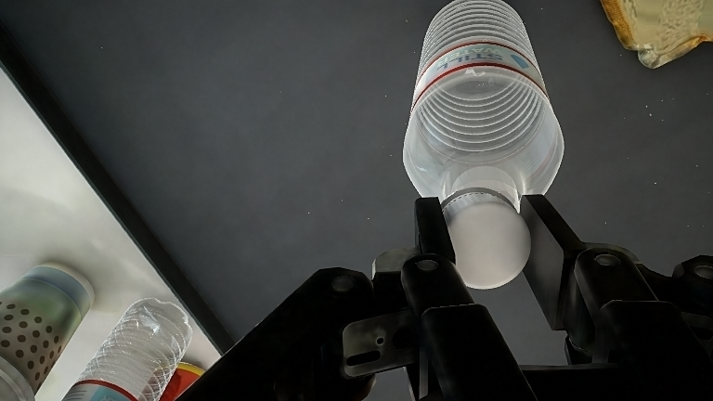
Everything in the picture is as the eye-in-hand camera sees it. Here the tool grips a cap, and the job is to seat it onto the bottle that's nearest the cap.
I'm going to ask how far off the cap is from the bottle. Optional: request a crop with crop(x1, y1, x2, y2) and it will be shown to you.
crop(400, 140, 570, 310)
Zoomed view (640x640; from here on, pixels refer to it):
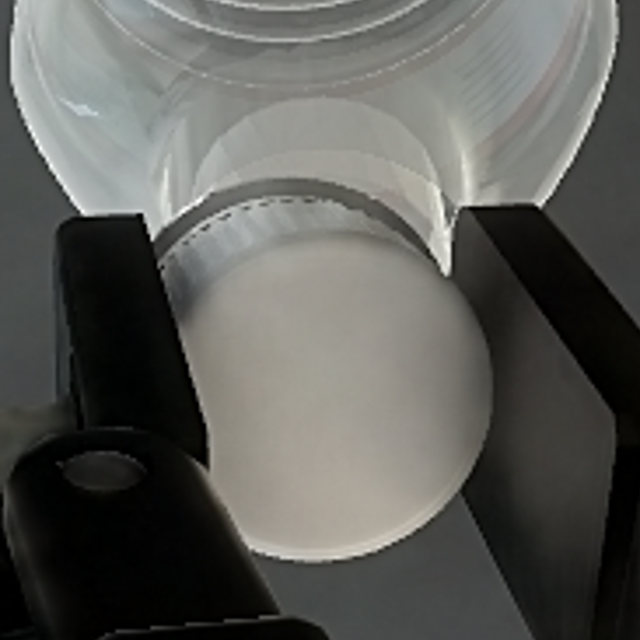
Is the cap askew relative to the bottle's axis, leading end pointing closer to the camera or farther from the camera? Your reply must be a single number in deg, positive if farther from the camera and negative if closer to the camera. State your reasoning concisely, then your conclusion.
Leading end at (280, 341)
10 mm back along its center line: (305, 377)
If it were straight, that would be at (282, 416)
The difference has a component of 33.2 px closer to the camera
At about 10.77 px/mm, that's 33.2 / 10.77 = 3.1 mm
Its rear end leans asin(3.1 / 10) = 18° that way, so its leading end points farther from the camera
Answer: 18
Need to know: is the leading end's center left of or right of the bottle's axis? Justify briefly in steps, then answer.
Leading end at (280, 341), bottle at (319, 285)
Gap along the axis ≈ 13.7 mm
Pushed straight on, it lands at (277, 251)
Its miss has a component of 40.5 px left
Scale that way ≈ 11.96 px/mm
Offset = 40.5 / 11.96 = 3.4 mm
Answer: Left
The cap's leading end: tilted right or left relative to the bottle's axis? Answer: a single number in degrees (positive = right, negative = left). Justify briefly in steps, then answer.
Leading end at (280, 341)
10 mm back along its center line: (305, 377)
If it were straight, that would be at (282, 416)
The difference has a component of 24.3 px right
At about 13.49 px/mm, that's 24.3 / 13.49 = 1.8 mm
Its rear end leans asin(1.8 / 10) = 10° that way, so its leading end points left
Answer: -10
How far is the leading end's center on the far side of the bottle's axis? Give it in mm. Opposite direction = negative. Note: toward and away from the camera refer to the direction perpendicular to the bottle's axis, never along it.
-3.6
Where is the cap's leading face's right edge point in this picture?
(452, 327)
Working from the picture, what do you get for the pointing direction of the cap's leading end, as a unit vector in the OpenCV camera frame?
[0.01, -0.21, 0.98]
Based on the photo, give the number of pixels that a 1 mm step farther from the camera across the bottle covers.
9.8
